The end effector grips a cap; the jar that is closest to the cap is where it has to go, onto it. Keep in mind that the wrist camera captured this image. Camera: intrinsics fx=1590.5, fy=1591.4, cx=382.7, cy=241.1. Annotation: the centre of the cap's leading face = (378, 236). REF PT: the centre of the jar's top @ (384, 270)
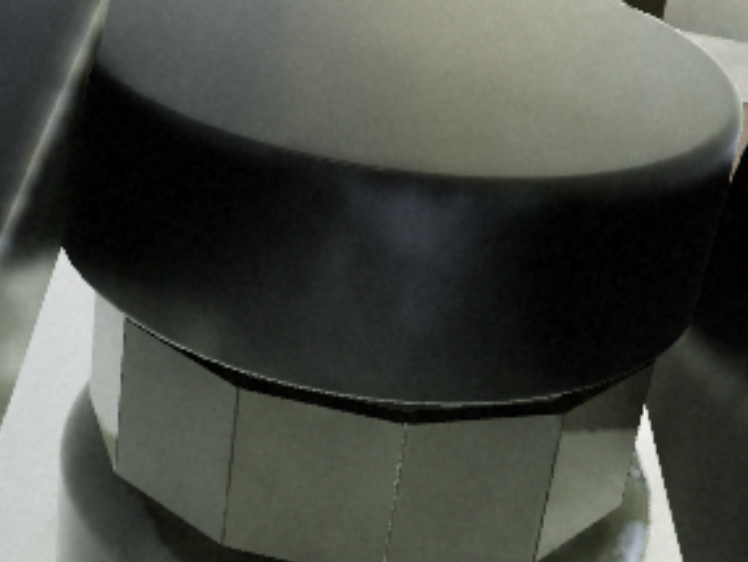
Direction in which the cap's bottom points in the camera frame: [-0.12, 0.89, 0.44]

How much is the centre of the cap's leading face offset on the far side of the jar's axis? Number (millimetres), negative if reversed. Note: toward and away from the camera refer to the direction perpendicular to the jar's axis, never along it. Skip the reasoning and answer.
2.1

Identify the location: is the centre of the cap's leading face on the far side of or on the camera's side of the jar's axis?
Far side
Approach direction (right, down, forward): [-0.13, 0.89, 0.43]
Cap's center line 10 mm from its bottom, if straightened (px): (397, 100)
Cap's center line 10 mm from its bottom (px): (396, 101)
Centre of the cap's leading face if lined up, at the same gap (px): (386, 250)

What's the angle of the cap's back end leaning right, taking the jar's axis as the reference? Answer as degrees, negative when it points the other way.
-1
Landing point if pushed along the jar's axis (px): (375, 255)

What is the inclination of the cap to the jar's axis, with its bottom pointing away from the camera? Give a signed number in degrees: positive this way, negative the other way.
1

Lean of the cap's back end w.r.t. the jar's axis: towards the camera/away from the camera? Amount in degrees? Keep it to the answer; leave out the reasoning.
Towards, 1°
